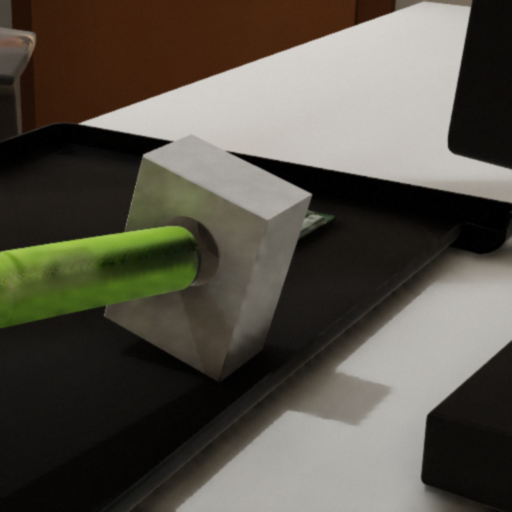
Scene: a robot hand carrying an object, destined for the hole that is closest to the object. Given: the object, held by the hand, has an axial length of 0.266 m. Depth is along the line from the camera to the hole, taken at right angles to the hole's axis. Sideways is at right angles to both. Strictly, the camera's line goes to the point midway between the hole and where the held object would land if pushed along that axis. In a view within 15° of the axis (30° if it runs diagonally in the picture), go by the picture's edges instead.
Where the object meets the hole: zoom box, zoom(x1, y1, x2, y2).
zoom(0, 170, 270, 440)
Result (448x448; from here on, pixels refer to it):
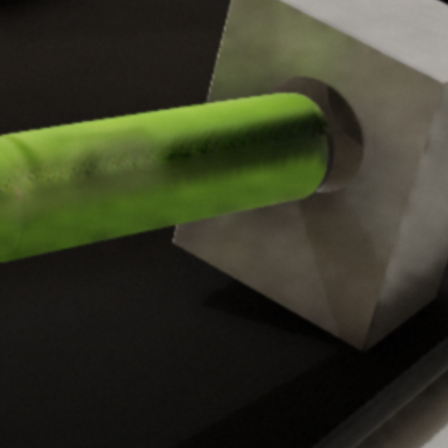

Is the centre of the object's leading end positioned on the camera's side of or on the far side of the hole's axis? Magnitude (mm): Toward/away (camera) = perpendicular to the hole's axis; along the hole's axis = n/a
Far side, 1.5 mm

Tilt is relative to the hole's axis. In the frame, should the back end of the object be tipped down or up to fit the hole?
down

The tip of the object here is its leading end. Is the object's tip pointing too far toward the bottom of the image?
Yes

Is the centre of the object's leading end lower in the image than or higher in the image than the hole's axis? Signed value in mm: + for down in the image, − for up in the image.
+0.3

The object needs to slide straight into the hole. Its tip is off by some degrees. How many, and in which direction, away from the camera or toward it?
4 degrees, toward the camera.
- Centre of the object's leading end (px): (299, 143)
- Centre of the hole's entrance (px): (311, 134)
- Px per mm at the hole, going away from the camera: 4.5
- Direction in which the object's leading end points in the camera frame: [0.63, -0.12, 0.77]
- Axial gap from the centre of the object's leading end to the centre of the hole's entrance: 2.5 mm
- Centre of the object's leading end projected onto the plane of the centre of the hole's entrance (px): (306, 139)
